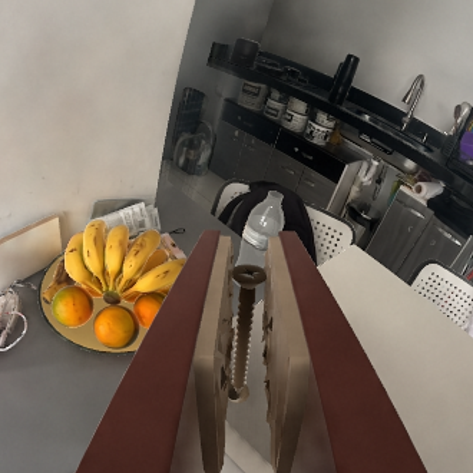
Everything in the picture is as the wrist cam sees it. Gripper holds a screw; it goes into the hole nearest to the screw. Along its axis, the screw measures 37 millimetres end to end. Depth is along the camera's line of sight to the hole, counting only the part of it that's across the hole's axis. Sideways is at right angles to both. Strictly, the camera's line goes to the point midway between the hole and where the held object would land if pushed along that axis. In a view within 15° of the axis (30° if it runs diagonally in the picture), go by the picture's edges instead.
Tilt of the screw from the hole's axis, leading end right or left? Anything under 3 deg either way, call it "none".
right
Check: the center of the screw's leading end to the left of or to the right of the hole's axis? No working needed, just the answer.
right
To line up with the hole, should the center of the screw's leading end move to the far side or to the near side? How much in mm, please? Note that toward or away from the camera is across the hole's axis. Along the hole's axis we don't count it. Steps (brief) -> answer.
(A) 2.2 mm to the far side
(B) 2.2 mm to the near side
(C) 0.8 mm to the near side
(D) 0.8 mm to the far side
Leading end at (237, 394), hole at (235, 390)
Gap along the axis ≈ 2.0 mm
Pushed straight in, it lands at (235, 398)
Its miss has a component of 6.8 px to the near side
Scale that way ≈ 3.15 px/mm
Offset = 6.8 / 3.15 = 2.2 mm
Final answer: A
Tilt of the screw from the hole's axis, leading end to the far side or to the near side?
near side
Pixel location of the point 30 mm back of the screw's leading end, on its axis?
(246, 300)
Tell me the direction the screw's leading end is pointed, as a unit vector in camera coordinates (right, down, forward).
[-0.07, 0.89, 0.46]
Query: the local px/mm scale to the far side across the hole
3.1
